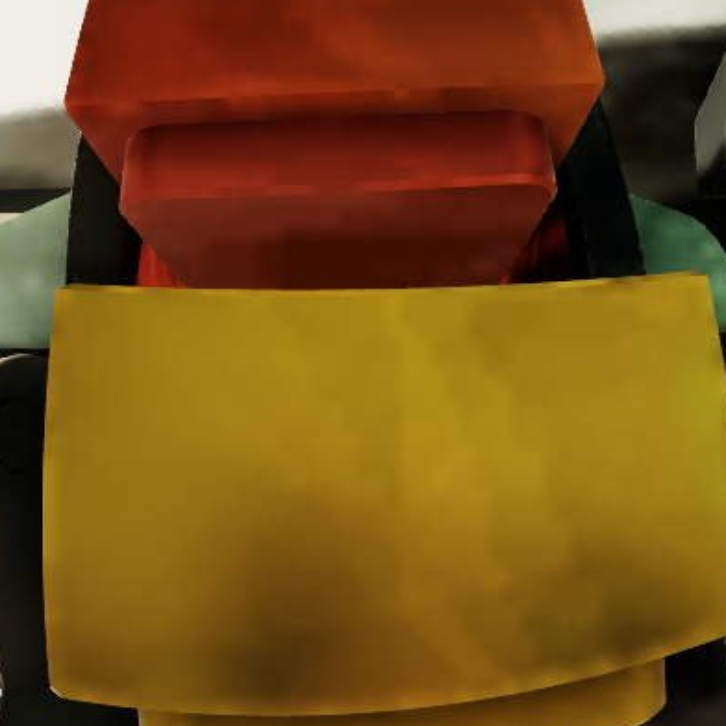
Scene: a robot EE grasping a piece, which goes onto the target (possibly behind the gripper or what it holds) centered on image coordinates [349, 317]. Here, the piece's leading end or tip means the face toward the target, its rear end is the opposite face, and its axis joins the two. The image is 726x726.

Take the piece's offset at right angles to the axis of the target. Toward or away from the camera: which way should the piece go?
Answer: Away from the camera
